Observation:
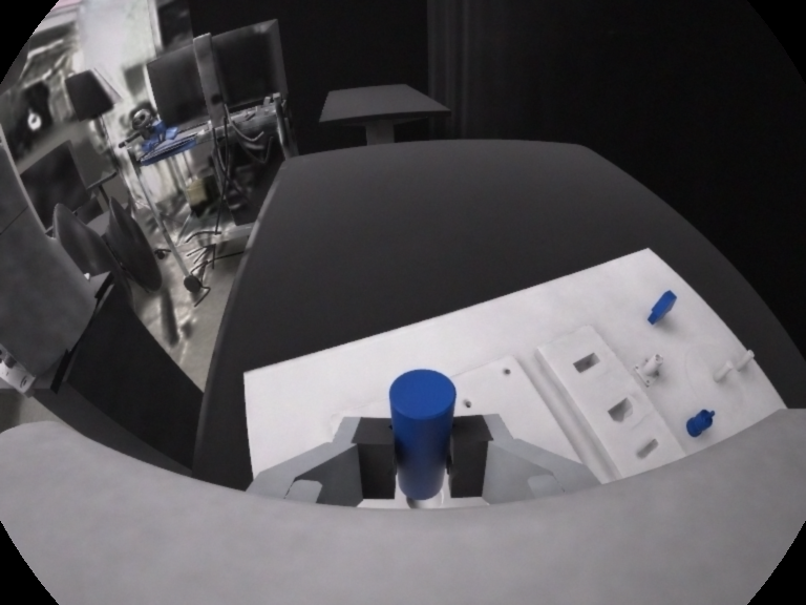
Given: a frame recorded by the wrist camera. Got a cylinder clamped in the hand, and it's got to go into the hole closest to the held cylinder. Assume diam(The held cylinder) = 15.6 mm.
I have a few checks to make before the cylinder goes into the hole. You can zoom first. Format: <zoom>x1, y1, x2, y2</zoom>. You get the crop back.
<zoom>350, 340, 540, 530</zoom>
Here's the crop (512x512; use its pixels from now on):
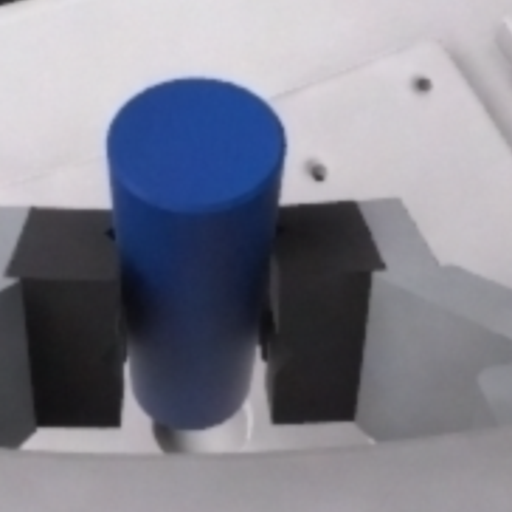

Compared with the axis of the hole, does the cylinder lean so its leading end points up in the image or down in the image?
Down

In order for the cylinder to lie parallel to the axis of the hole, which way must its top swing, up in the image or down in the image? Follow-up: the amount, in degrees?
Down, 13°

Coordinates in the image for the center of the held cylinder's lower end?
x=191, y=378

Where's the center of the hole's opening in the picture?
x=202, y=420

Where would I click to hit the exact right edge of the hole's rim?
x=252, y=418

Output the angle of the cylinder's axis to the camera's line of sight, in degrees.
25°

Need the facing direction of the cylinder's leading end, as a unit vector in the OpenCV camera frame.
[0.03, 0.84, 0.54]

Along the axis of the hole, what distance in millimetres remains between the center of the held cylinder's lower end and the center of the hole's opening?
Can't tell exactly from nearly end-on: probably 33 to 49 mm. A look from the side would help.

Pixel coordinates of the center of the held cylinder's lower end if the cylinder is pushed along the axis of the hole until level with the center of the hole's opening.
x=187, y=419

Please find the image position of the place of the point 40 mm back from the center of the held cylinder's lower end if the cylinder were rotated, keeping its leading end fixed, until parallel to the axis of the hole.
x=197, y=287

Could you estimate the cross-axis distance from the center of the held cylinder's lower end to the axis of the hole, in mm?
2 mm
